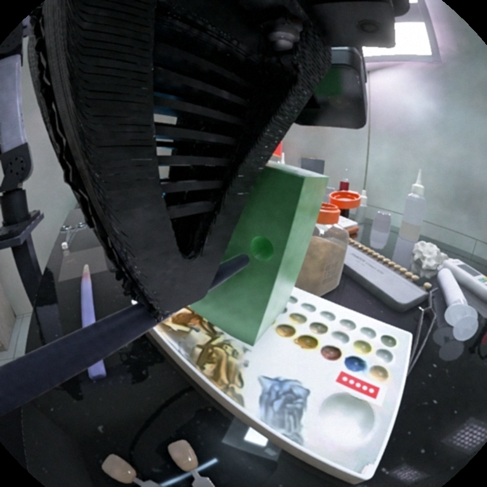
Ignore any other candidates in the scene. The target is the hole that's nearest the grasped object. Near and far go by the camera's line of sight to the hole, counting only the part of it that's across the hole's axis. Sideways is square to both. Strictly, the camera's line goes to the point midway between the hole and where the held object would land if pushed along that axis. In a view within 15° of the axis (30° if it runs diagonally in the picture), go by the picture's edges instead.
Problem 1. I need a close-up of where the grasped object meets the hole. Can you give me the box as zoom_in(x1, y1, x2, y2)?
zoom_in(190, 180, 290, 280)
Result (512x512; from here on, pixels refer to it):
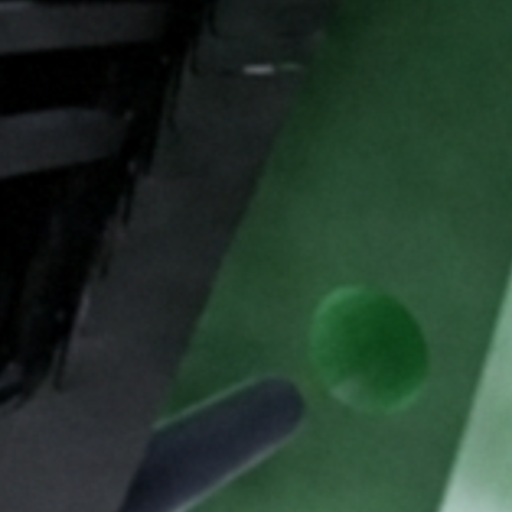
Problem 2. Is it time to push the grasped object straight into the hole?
Not yet. Tilt the grasped object's back end 4° to the near side, pivoting on its leading end. Move the grasped object 5.5 mm to the near side. Then slide it straight in.
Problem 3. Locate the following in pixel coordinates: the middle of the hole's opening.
(367, 351)
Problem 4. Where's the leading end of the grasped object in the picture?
(287, 399)
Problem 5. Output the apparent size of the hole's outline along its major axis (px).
134 px
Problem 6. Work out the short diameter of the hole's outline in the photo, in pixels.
111 px
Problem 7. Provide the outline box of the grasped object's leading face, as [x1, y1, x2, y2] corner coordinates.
[260, 368, 314, 430]
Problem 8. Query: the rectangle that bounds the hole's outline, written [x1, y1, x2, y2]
[308, 286, 428, 414]
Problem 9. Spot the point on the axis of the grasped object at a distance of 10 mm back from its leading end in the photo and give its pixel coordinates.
(195, 452)
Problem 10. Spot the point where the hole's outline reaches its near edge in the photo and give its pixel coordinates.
(416, 320)
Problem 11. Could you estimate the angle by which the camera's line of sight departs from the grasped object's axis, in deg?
43°
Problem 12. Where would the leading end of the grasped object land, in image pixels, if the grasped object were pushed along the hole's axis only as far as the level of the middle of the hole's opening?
(313, 383)
